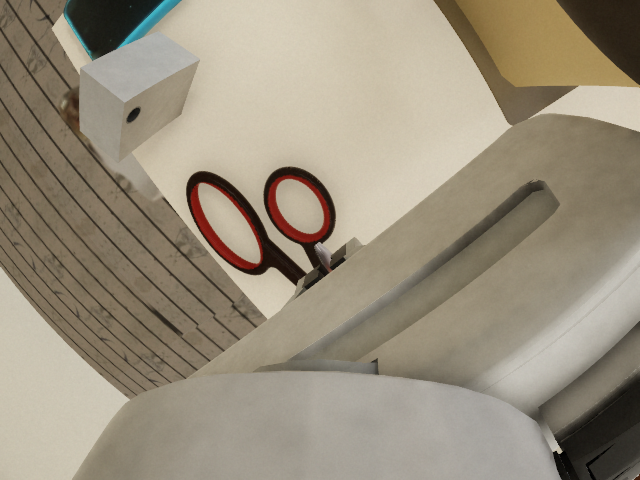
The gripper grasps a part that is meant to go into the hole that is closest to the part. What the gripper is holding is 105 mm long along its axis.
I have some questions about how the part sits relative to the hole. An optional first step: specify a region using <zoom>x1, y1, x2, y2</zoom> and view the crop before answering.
<zoom>50, 0, 330, 280</zoom>
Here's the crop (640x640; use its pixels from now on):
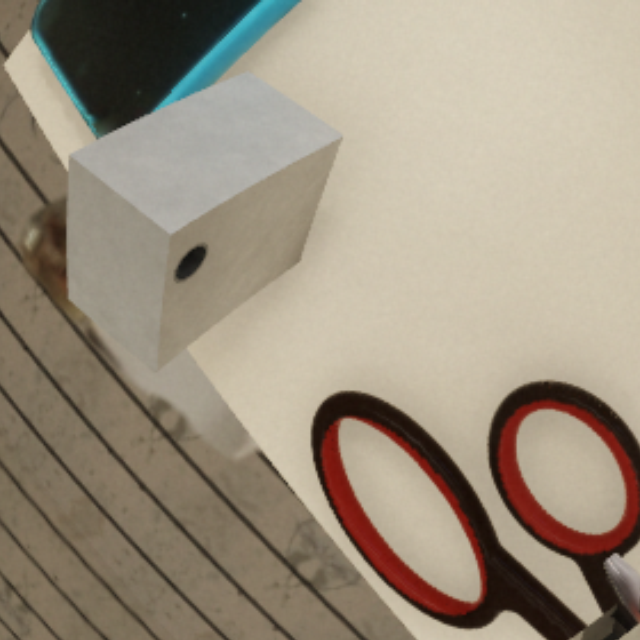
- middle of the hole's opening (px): (191, 262)
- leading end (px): (609, 558)
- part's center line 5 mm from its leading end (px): (623, 576)
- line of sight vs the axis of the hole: 63 deg
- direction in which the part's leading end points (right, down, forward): [-0.62, -0.78, 0.06]
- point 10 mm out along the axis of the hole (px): (220, 286)
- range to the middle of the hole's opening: 18.3 cm
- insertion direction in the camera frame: [-0.78, -0.60, -0.20]

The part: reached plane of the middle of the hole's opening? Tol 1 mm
no
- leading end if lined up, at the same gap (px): (594, 573)
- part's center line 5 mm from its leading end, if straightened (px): (627, 571)
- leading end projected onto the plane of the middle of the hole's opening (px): (199, 243)

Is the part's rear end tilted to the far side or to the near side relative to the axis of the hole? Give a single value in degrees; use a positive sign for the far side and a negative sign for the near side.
-14

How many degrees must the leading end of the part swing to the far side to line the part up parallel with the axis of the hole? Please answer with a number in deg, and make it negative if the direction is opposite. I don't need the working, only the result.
-14

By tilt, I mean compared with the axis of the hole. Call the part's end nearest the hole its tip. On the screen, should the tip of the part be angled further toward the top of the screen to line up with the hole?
No

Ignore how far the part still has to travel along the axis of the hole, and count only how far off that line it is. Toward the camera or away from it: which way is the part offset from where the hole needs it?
Toward

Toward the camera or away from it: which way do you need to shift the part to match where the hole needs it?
Away
